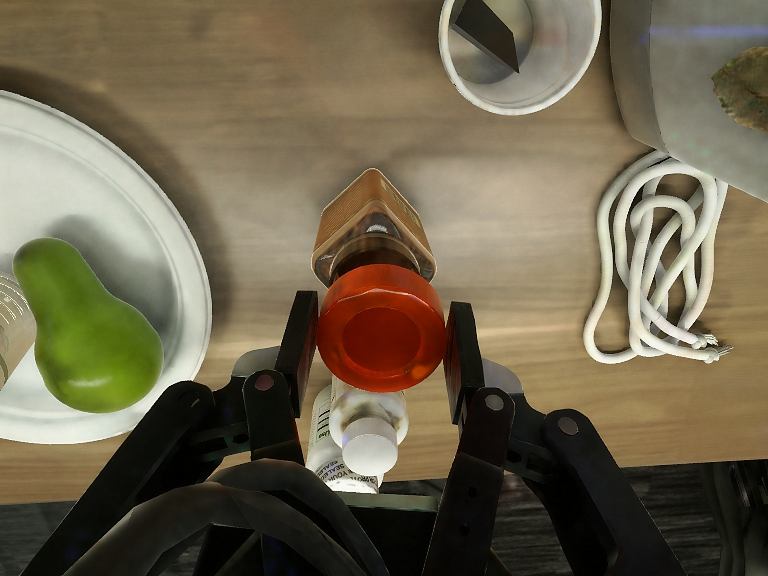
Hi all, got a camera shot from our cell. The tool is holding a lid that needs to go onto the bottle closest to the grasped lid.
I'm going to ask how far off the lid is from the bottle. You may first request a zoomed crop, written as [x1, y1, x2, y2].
[240, 170, 480, 410]
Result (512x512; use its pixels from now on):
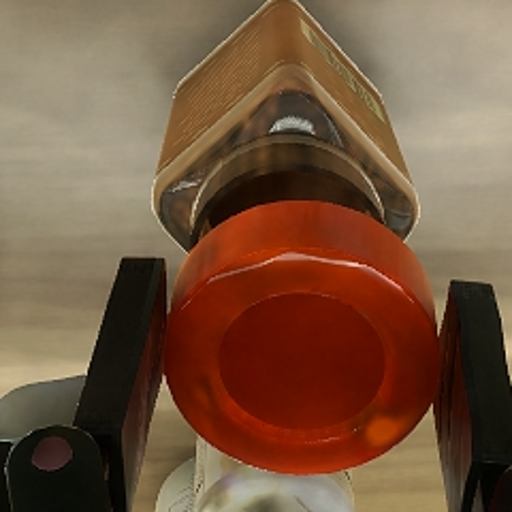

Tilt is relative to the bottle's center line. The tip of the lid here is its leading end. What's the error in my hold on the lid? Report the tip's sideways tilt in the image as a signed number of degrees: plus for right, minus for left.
3.2°

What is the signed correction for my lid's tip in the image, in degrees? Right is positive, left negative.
-3.2°

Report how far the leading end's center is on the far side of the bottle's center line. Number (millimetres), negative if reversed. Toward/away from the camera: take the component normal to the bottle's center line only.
1.7

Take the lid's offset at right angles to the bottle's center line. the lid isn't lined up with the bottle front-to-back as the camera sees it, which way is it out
back, away from the camera

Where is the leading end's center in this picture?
[303, 318]

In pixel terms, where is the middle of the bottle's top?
[290, 258]

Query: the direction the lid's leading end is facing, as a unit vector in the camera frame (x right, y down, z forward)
[0.01, -0.48, 0.87]

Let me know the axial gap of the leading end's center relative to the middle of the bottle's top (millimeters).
19.6 mm

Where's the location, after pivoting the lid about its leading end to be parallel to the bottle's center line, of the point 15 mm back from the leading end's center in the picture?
[307, 364]

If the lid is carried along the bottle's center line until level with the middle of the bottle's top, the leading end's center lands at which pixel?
[298, 266]
